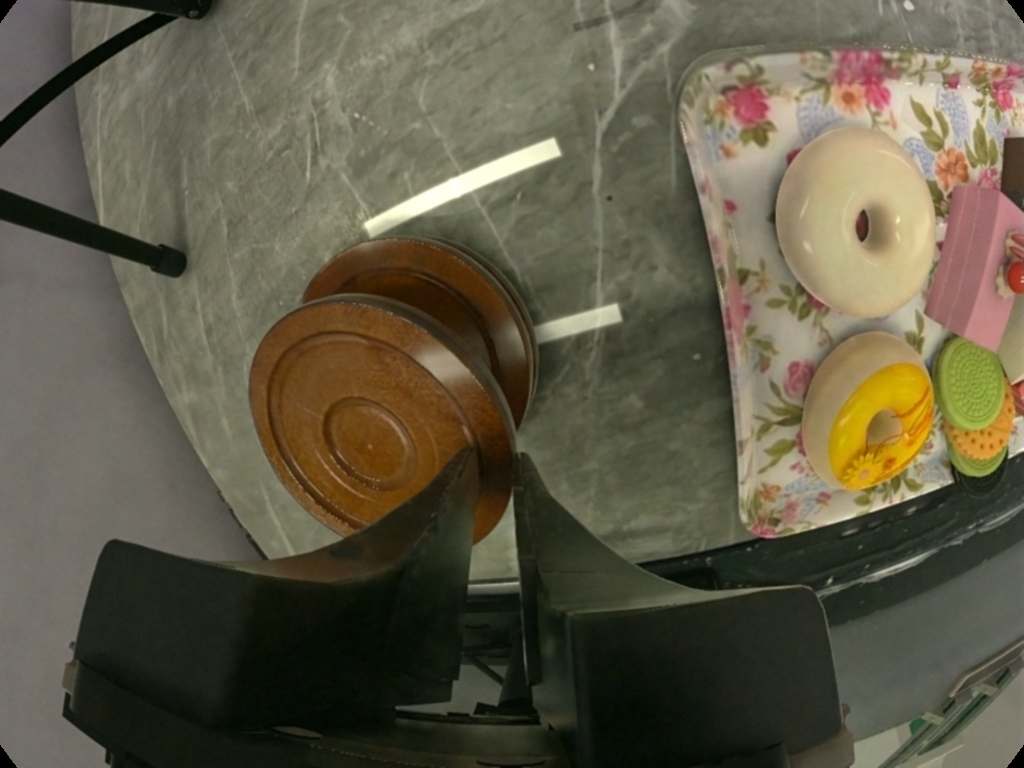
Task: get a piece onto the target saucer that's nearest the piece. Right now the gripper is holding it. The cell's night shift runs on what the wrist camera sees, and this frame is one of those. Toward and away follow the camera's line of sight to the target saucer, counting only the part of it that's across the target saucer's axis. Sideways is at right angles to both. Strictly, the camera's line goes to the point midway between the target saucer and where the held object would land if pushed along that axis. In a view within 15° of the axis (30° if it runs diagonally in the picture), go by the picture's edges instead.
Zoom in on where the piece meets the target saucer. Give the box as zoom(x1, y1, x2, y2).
zoom(190, 150, 690, 650)
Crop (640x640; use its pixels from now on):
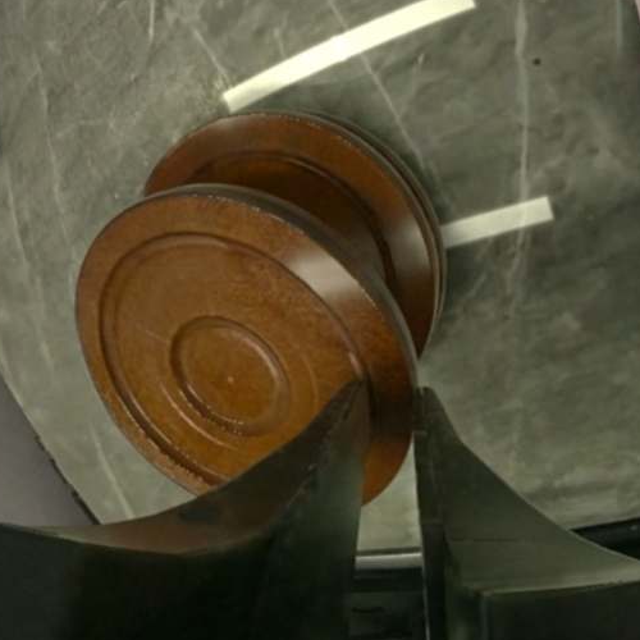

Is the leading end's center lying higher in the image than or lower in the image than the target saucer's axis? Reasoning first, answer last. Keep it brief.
Leading end at (238, 364), target saucer at (266, 283)
Gap along the axis ≈ 27.7 mm
Pushed straight on, it lands at (275, 323)
Its miss has a component of 34.2 px down in the image
Scale that way ≈ 2.96 px/mm
Offset = 34.2 / 2.96 = 11.6 mm
So: Lower

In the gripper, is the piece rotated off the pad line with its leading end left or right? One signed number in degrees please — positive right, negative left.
11

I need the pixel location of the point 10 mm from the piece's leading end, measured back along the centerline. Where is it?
(223, 382)

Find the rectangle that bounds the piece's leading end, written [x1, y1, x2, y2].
[97, 182, 421, 500]

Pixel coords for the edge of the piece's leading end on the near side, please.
(358, 249)

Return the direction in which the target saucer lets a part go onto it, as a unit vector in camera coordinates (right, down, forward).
[0.20, -0.42, 0.89]

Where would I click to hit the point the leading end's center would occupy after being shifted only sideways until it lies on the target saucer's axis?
(226, 321)

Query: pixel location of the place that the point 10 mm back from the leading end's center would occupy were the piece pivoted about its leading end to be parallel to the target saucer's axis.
(223, 382)
